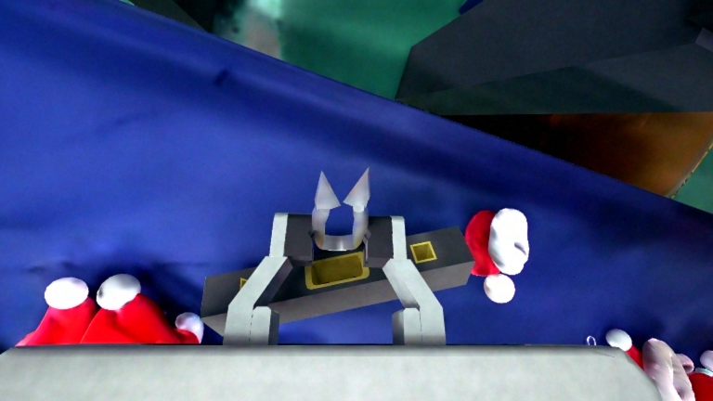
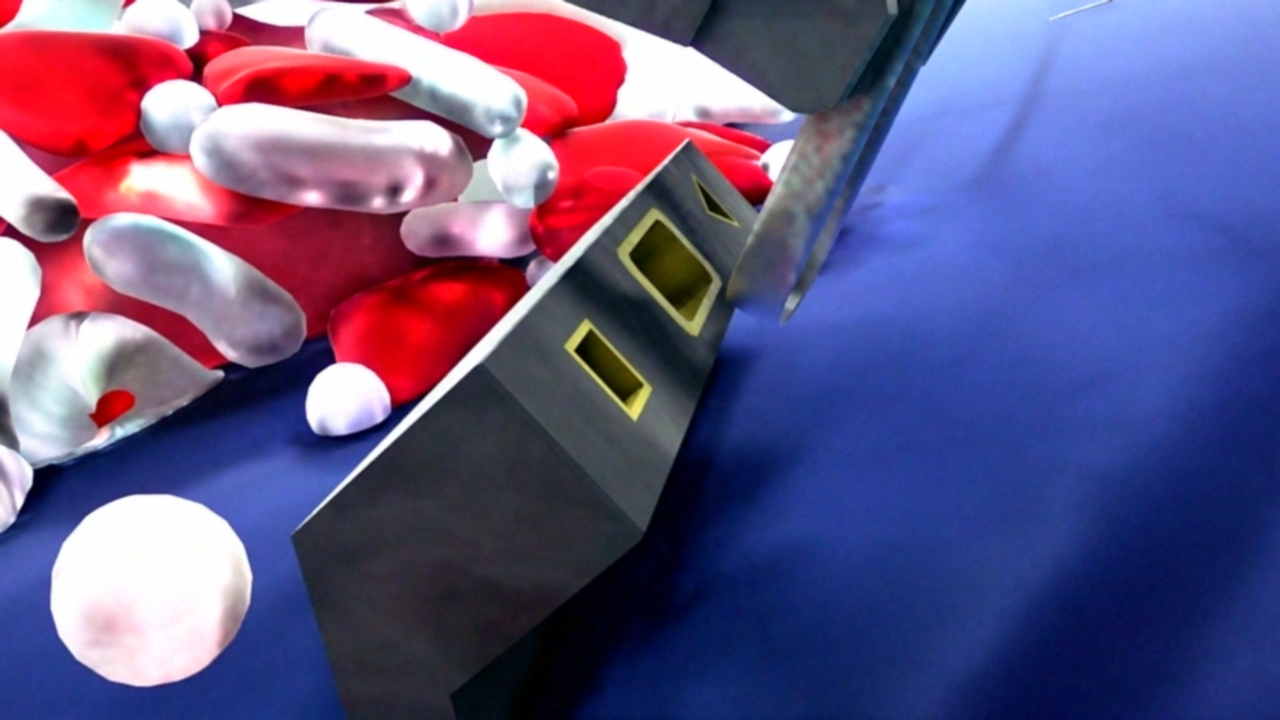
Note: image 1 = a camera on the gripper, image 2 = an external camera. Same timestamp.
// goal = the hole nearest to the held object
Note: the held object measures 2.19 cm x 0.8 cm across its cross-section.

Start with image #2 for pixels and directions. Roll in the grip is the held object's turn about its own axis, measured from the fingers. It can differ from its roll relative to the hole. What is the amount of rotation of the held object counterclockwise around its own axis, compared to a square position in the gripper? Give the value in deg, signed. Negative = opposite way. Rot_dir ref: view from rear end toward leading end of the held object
2
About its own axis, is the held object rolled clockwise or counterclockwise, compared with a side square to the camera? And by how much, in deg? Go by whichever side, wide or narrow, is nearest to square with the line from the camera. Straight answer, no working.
8° clockwise
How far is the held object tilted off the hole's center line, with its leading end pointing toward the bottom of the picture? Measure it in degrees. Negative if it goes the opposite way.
22
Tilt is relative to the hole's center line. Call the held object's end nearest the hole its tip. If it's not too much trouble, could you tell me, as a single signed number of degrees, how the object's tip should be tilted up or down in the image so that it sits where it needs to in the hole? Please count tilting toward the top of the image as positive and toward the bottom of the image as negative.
+22°
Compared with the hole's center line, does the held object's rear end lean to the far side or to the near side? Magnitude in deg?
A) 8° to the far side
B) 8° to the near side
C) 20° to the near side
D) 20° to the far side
B
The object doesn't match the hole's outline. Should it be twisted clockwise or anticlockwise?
anticlockwise
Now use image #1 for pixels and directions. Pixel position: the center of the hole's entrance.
(336, 269)
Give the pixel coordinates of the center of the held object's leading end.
(337, 243)
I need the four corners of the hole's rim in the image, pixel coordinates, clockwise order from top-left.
(310, 264), (359, 254), (363, 275), (312, 286)
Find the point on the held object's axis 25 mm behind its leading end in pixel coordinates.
(338, 233)
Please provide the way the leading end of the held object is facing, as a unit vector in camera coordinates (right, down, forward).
[-0.08, 0.31, 0.95]
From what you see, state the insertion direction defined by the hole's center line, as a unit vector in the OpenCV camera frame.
[0.09, 0.64, 0.77]
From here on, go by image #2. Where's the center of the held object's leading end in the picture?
(757, 314)
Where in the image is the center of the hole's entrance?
(673, 267)
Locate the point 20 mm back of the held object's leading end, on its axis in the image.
(818, 187)
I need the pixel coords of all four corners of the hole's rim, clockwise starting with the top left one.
(658, 216), (714, 277), (690, 326), (626, 256)
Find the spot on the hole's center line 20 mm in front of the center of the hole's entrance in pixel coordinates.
(778, 173)
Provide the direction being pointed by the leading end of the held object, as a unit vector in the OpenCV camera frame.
[-0.37, 0.83, 0.43]
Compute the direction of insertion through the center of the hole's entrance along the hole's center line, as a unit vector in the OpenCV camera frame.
[-0.71, 0.62, 0.33]
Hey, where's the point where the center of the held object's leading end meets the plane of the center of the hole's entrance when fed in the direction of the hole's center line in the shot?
(729, 337)
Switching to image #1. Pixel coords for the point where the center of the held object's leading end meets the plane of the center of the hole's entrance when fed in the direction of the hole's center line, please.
(339, 248)
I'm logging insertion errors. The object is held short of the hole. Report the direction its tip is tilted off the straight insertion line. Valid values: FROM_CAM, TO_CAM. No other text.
FROM_CAM
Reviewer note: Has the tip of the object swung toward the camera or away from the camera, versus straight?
The tip has swung 24° away from the camera.
